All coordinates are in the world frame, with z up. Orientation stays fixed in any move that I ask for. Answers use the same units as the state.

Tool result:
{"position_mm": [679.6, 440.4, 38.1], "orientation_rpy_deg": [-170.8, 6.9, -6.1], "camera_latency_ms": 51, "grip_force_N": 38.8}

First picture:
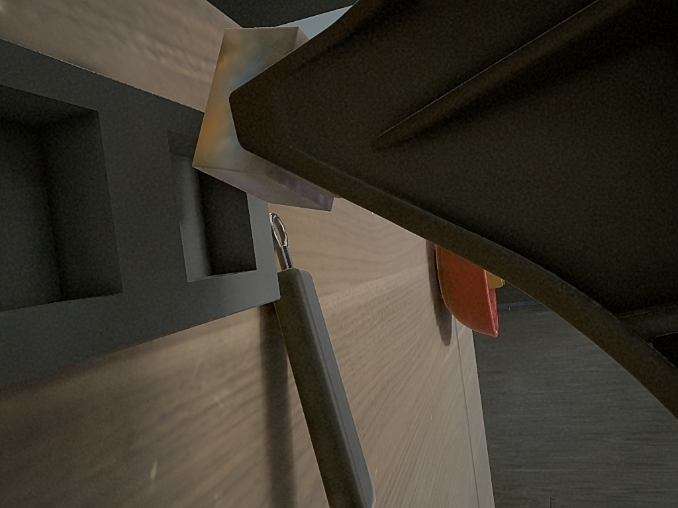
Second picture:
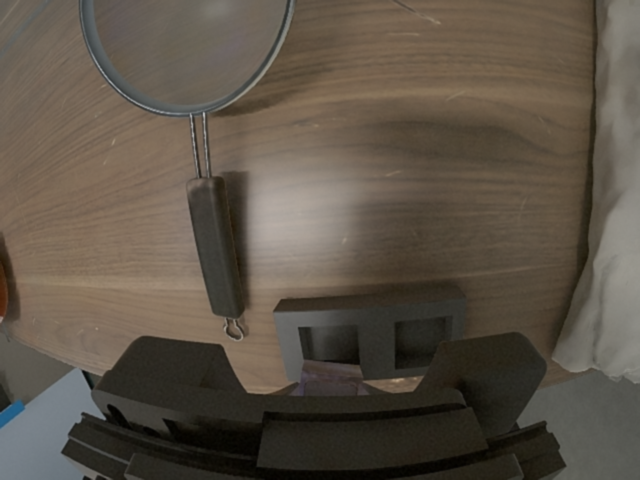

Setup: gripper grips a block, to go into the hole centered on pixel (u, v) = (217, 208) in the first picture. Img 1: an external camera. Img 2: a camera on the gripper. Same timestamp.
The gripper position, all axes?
[679.6, 440.4, 38.1]
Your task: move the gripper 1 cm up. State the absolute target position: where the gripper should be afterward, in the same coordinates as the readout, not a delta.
[679.6, 440.4, 48.1]
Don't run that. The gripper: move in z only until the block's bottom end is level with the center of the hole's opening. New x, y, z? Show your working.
Now at [679.6, 440.4, 38.1]
Move by [0.0, 0.0, -10.6]
x: 679.6 + 0.0 = 679.6
y: 440.4 + 0.0 = 440.4
z: 38.1 - 10.6 = 27.5
=> [679.6, 440.4, 27.5]
